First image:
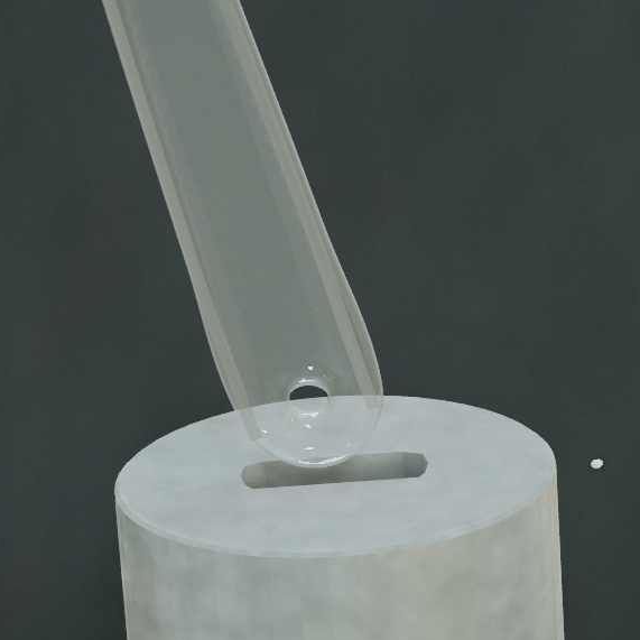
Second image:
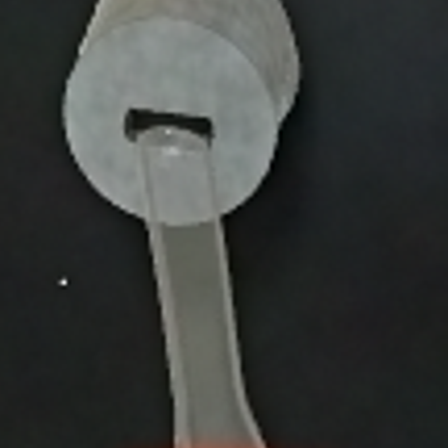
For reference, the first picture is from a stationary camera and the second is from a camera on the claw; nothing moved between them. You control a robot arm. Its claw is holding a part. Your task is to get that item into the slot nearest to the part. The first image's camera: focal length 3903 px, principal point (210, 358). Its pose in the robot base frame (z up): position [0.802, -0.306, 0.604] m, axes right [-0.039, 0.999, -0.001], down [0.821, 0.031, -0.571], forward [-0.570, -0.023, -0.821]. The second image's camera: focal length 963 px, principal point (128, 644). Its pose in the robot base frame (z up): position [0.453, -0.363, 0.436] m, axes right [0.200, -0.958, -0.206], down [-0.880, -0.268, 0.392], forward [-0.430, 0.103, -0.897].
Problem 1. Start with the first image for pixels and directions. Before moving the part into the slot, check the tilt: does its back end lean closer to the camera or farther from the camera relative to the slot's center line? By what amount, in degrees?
11° closer
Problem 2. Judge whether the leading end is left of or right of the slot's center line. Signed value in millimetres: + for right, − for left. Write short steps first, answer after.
Leading end at (333, 461), slot at (334, 469)
Gap along the axis ≈ 1.5 mm
Pushed straight in, it lands at (333, 469)
Its miss has a component of 0.7 px left
Scale that way ≈ 6.37 px/mm
Offset = 0.7 / 6.37 = 0.1 mm
Answer: -0.1
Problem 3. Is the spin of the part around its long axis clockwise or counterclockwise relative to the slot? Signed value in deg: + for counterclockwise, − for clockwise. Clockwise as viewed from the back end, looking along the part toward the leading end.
-3
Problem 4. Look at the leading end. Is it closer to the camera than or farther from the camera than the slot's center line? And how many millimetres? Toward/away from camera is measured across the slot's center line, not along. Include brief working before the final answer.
The first image: leading end at (333, 461), slot at (334, 469)
The second image: leading end at (168, 133), slot at (168, 130)
Let g be the gap along the axis, d the offset away from the first image's camera, and s the offset to the right in the first image
s ≈ -0.1 mm
In the first image it looks 1.3 mm out along the axis: 0.93 g + 0.36 d = 1.3
In the second image it looks 0.7 mm out along the axis: 0.55 g + 0.81 d + 0.17 s = 0.7
Solving: g = 1.4 mm, d = -0.1 mm
Answer: 0.1 mm closer
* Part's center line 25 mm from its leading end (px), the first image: (286, 330)
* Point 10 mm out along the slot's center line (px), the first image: (330, 410)
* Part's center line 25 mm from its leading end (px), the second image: (174, 168)
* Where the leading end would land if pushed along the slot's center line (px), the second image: (168, 130)
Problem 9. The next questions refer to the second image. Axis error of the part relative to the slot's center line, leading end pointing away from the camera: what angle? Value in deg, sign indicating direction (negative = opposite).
+14
